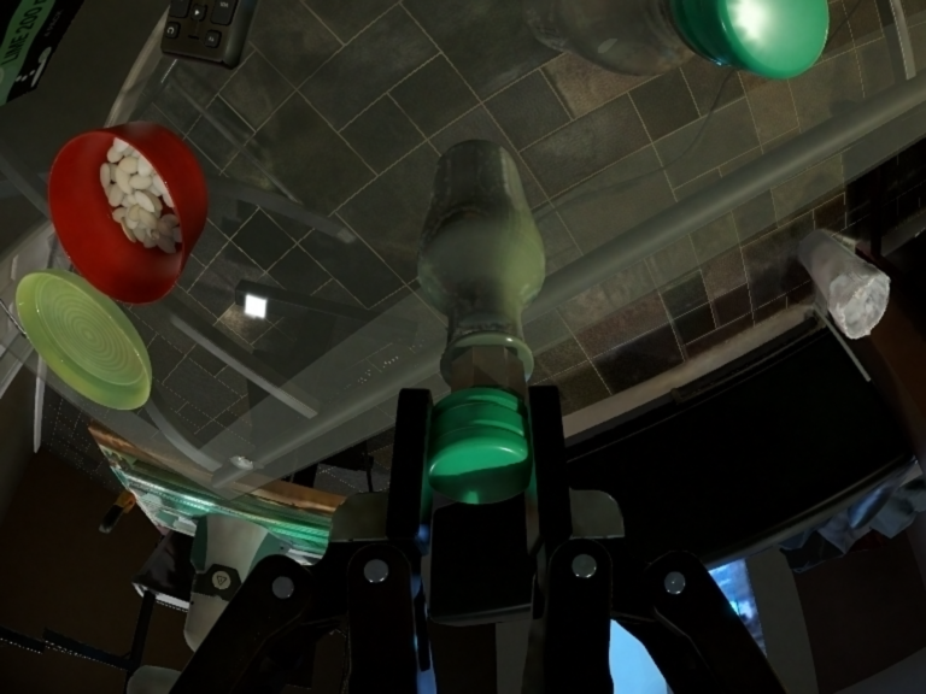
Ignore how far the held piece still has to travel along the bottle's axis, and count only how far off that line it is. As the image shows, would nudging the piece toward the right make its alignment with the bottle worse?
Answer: No

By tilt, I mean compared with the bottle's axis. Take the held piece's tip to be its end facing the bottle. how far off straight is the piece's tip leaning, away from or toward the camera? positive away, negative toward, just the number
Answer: +5°
